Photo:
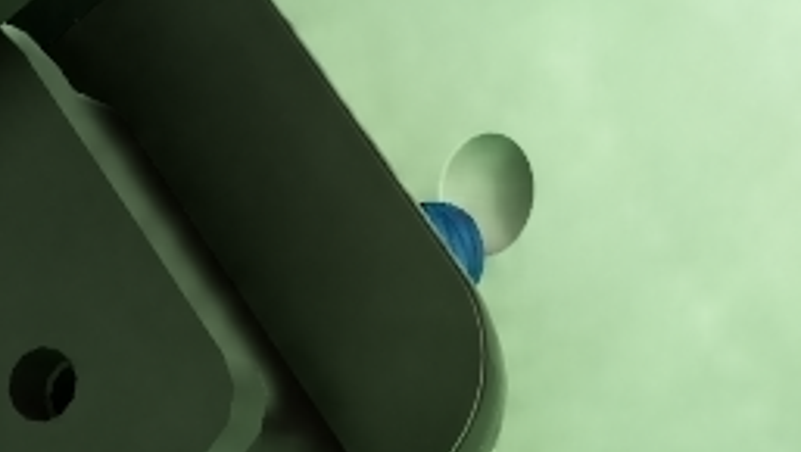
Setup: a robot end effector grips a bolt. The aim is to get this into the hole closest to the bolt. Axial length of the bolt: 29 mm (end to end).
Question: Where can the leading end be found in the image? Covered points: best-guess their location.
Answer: (440, 257)

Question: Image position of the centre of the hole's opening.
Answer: (484, 194)

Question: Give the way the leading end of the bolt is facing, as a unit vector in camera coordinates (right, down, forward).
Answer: [0.54, -0.03, 0.84]

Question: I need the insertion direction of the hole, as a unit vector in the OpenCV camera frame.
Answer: [0.63, 0.11, 0.77]

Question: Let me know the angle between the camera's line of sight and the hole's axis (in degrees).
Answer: 41°

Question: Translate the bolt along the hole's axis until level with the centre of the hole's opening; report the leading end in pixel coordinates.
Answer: (462, 260)

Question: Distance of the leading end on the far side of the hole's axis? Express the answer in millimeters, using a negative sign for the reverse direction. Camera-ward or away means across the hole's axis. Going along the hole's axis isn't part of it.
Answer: +1.2

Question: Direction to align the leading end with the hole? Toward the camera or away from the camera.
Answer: toward

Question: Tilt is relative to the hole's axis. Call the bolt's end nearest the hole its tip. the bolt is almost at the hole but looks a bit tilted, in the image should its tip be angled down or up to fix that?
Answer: its tip should be angled down.

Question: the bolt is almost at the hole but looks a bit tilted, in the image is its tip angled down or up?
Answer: its tip is angled up.

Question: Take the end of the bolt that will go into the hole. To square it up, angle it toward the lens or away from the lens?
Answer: Toward the lens

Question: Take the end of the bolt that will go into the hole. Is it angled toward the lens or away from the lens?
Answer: Away from the lens
